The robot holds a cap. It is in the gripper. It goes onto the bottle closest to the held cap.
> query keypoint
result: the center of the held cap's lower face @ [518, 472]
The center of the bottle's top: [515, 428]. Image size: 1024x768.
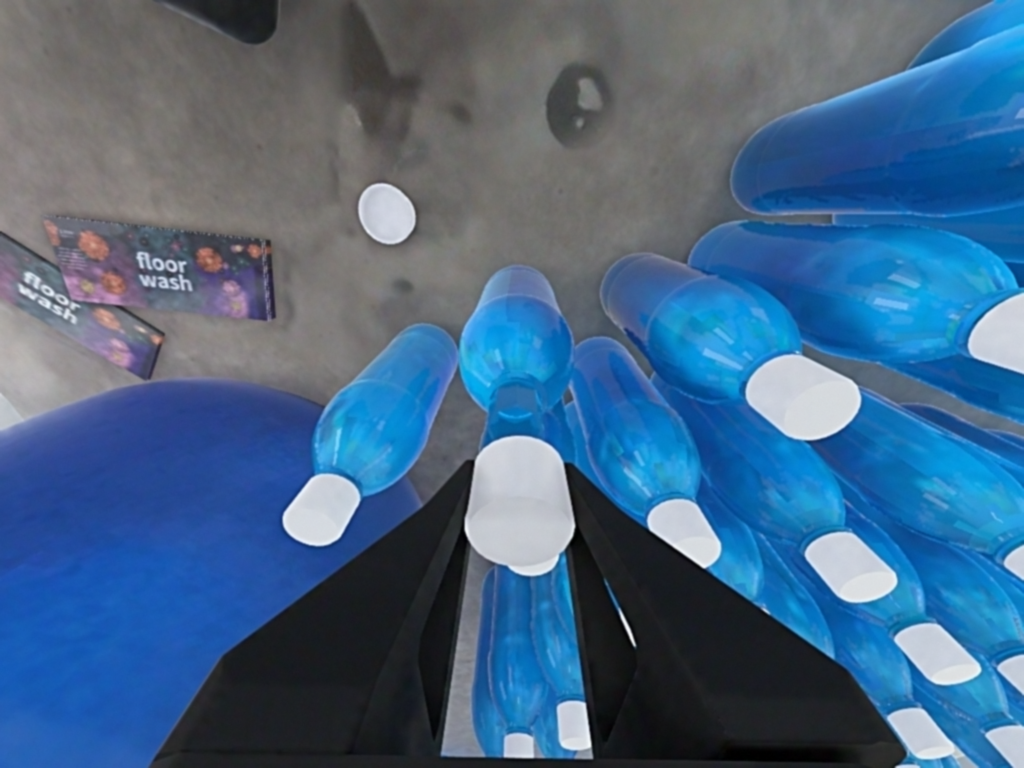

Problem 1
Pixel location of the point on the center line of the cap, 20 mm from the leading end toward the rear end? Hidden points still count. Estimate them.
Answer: [519, 521]

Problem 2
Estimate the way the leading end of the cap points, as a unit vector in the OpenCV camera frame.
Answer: [0.01, -0.46, 0.89]

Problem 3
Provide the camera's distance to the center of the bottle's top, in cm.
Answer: 14.6 cm

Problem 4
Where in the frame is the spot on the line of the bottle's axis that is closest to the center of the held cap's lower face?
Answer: [513, 485]

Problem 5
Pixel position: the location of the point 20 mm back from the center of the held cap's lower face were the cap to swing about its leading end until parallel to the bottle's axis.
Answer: [518, 521]

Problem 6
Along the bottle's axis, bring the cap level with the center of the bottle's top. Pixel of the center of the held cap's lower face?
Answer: [519, 417]

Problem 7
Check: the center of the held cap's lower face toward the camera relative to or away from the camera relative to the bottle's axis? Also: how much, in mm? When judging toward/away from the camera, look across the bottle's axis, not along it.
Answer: toward, 5.7 mm
